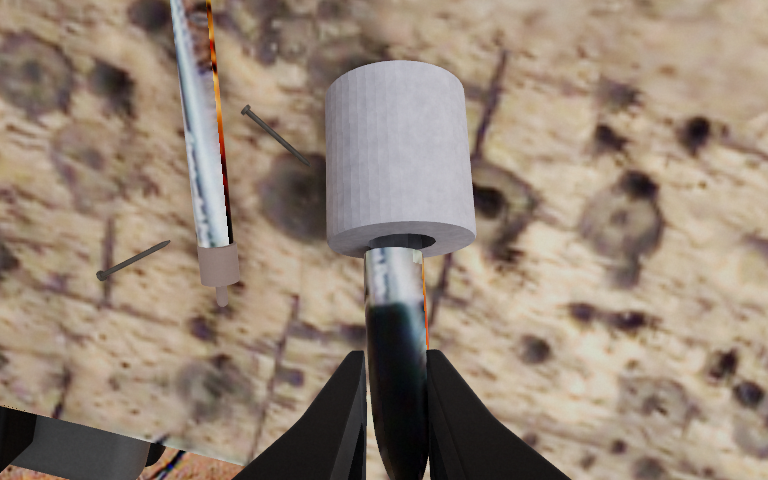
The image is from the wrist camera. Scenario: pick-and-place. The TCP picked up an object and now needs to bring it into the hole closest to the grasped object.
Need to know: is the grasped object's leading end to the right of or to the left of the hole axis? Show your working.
Leading end at [393, 253], hole at [401, 243]
Gap along the axis ≈ 1.0 mm
Pushed straight in, it lands at [393, 248]
Its miss has a component of 8.7 px left
Scale that way ≈ 4.49 px/mm
Offset = 8.7 / 4.49 = 1.9 mm
Final answer: Left
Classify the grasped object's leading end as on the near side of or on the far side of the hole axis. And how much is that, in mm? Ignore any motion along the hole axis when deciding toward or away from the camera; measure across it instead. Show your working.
Leading end at [393, 253], hole at [401, 243]
Gap along the axis ≈ 1.0 mm
Pushed straight in, it lands at [393, 248]
Its miss has a component of 5.5 px to the far side
Scale that way ≈ 1.14 px/mm
Offset = 5.5 / 1.14 = 4.8 mm
Final answer: Far side, 4.8 mm
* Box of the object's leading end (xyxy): [363, 245, 422, 259]
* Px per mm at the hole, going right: 4.6
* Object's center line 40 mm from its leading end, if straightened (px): [401, 440]
